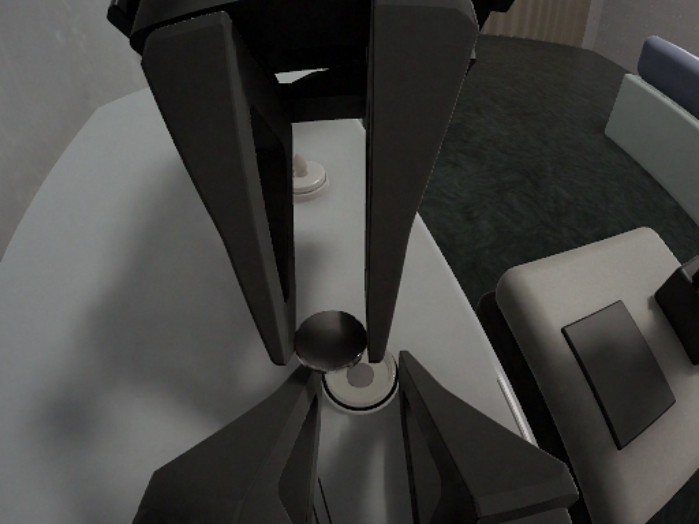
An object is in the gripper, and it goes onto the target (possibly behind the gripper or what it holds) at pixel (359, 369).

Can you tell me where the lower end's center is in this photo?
x=331, y=344
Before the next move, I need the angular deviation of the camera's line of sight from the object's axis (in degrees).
33
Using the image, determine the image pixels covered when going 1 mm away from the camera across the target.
2.6
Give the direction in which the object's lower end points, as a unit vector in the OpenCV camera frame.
[0.05, 0.72, 0.69]
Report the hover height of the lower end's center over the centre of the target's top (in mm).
27.1
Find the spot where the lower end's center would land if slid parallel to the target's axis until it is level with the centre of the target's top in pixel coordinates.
x=338, y=375
